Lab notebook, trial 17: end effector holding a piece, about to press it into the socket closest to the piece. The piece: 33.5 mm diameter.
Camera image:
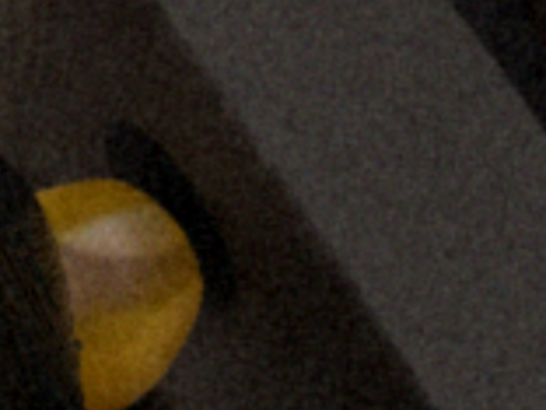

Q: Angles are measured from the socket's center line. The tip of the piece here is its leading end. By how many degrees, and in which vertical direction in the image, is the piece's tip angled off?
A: 6° up
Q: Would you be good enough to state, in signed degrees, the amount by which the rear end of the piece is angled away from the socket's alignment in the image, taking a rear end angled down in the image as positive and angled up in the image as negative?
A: +6°
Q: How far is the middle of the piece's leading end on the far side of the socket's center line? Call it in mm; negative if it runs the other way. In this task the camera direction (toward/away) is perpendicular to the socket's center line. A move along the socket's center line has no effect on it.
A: -10.0
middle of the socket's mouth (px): (166, 221)
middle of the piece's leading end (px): (168, 231)
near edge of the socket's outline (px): (201, 199)
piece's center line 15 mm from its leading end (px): (88, 290)
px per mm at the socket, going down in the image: 6.1
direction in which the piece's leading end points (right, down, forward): [0.78, -0.53, 0.33]
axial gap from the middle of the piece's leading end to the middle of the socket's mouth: 4.0 mm
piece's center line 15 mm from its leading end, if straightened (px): (83, 281)
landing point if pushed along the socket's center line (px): (189, 218)
